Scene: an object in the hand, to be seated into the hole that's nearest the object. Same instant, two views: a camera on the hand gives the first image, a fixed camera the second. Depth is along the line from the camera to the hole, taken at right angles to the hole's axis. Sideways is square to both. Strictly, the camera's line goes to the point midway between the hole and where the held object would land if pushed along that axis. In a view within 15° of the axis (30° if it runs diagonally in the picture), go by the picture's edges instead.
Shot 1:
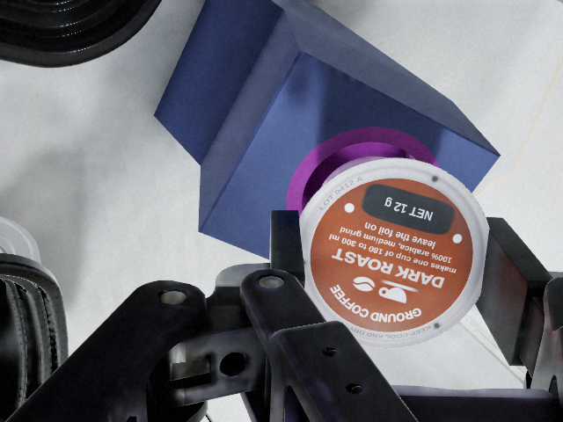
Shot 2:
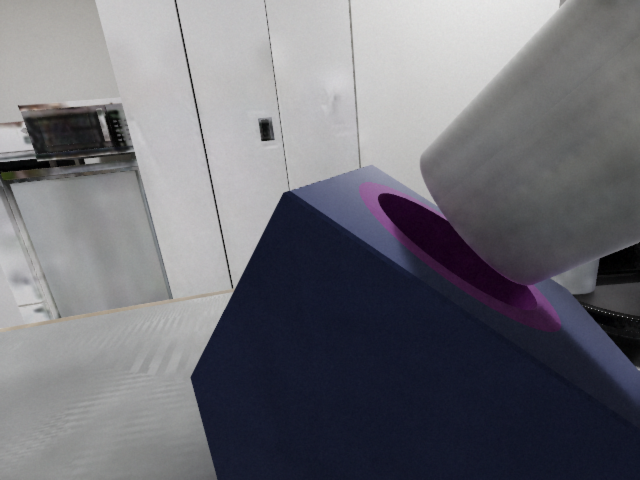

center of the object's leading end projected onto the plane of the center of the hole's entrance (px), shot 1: (366, 200)
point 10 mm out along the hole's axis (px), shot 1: (371, 215)
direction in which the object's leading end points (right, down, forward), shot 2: [-0.58, 0.55, 0.60]
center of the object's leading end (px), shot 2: (474, 215)
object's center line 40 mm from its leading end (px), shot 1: (388, 251)
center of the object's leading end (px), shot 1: (371, 212)
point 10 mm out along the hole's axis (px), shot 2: (482, 208)
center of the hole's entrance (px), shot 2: (453, 242)
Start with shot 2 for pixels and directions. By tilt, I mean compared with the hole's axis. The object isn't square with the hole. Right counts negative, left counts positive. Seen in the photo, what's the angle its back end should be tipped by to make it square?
16°
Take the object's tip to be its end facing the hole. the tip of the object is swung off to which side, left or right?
left
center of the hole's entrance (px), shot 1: (365, 200)
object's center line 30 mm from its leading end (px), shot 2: (627, 109)
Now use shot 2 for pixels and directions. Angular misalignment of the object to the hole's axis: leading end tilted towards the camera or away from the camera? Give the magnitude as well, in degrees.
away, 8°
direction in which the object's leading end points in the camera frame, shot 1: [0.03, -0.25, 0.97]
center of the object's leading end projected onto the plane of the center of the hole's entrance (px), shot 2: (452, 242)
